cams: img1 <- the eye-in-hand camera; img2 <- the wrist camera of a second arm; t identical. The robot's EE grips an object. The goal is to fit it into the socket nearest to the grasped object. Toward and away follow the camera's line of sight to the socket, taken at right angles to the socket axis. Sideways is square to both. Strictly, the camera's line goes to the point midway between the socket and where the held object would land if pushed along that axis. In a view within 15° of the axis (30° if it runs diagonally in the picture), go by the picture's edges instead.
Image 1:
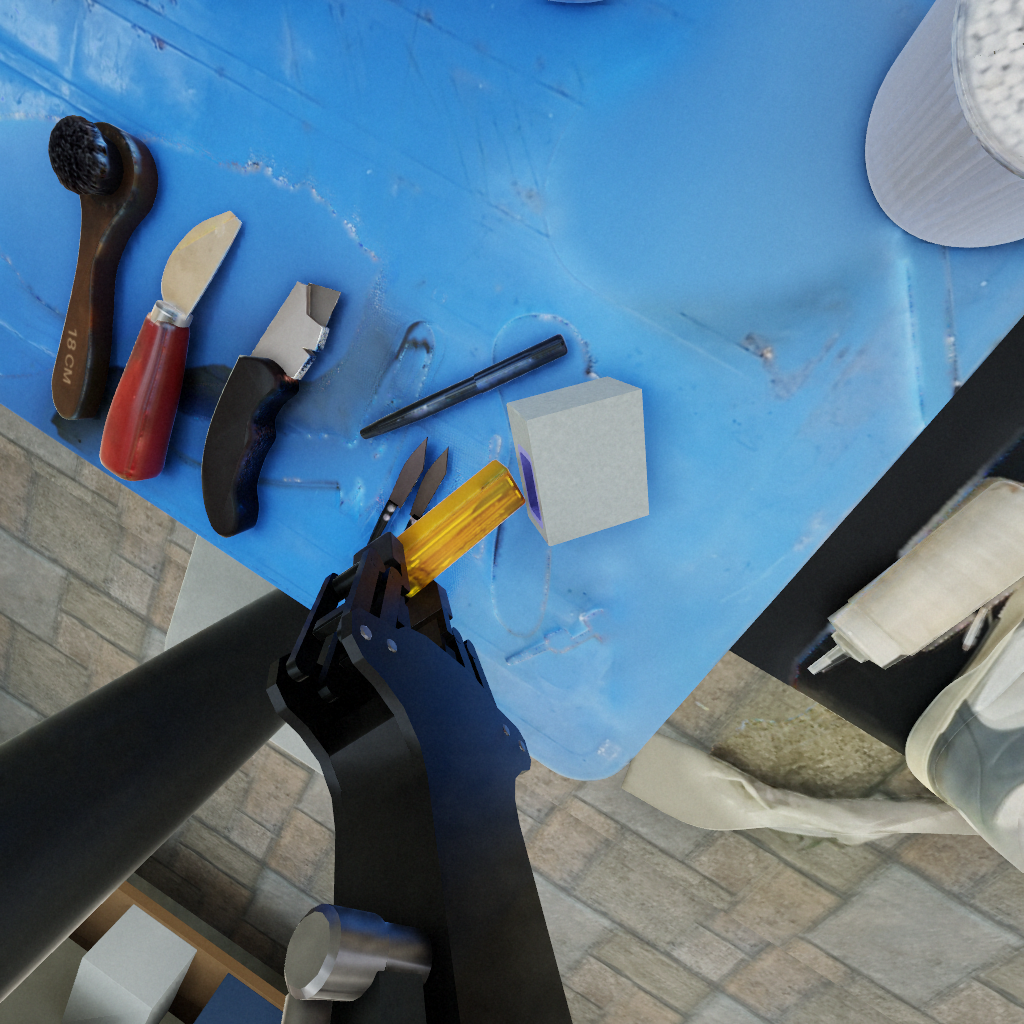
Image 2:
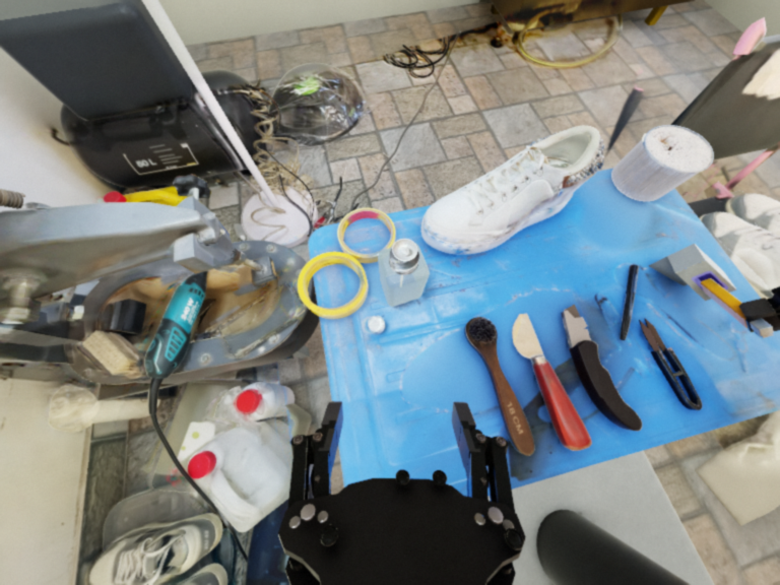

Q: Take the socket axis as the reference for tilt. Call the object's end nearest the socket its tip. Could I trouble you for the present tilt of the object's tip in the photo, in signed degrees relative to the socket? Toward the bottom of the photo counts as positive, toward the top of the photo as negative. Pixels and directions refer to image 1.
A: -23°
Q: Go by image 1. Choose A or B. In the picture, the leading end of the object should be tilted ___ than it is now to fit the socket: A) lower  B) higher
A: A
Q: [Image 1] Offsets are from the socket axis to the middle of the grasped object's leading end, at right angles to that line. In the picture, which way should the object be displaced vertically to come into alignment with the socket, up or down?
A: Down
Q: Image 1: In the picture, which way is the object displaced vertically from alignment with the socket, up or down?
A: Up
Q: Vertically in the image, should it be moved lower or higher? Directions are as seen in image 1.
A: Lower
